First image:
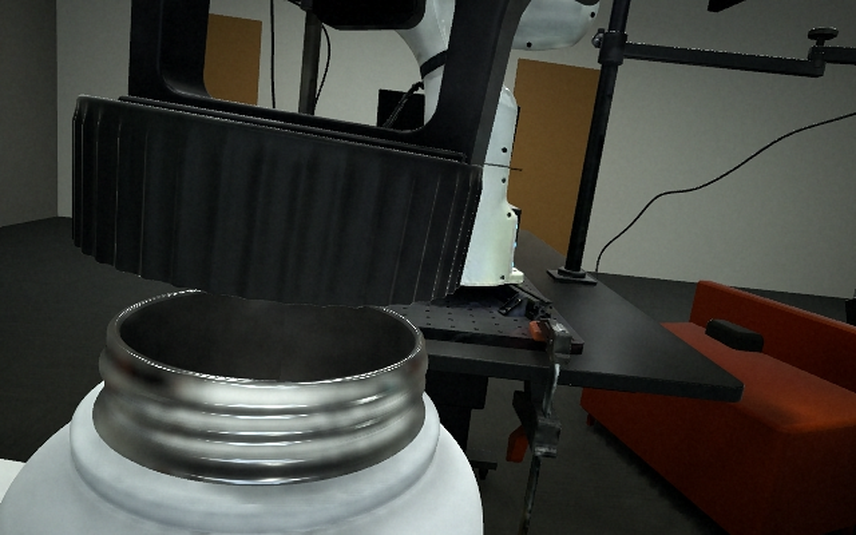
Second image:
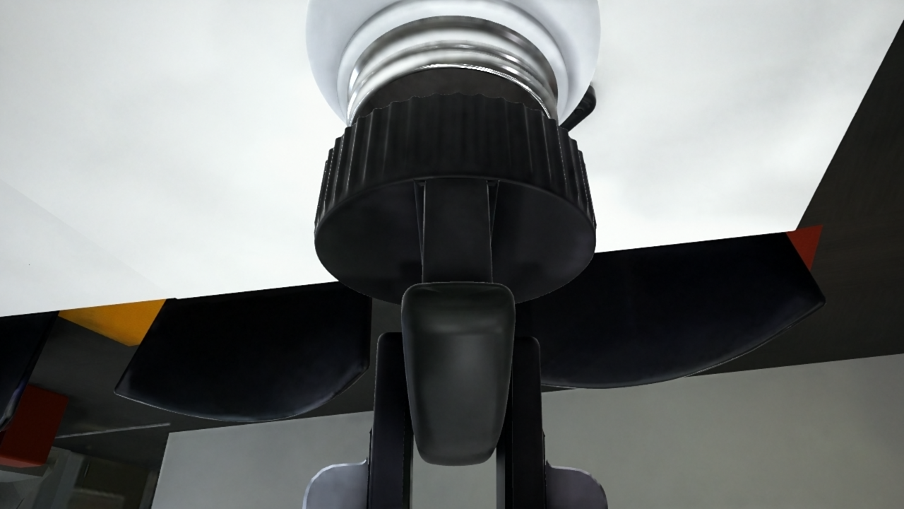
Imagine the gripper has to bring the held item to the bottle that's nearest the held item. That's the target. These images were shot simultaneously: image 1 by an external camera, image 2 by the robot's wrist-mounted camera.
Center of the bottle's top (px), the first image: (278,322)
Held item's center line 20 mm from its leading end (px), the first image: (297,146)
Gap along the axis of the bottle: 13.5 mm
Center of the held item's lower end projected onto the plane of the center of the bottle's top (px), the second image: (455,144)
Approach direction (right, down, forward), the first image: [-0.13, 0.97, 0.19]
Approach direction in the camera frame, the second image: [0.01, -0.86, 0.51]
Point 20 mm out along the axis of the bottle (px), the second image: (451,204)
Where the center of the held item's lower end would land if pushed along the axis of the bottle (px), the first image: (278,320)

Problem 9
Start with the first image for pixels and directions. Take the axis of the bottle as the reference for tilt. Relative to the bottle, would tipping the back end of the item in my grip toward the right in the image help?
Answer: No
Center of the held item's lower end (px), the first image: (284,252)
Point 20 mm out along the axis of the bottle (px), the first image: (286,219)
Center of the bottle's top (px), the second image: (451,146)

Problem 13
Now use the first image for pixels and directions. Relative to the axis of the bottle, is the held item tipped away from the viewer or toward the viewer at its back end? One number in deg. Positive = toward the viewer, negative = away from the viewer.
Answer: 1

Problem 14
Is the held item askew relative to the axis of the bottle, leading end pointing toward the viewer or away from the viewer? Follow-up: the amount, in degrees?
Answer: 1° away
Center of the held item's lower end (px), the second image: (454,183)

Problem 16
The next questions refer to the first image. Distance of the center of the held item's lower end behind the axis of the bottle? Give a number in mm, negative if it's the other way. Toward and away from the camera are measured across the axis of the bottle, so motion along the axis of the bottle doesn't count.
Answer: 1.0

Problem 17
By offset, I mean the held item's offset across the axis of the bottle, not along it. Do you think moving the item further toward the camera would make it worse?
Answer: No
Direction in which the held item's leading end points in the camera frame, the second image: [0.00, -0.88, 0.47]
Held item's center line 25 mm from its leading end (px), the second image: (455,267)
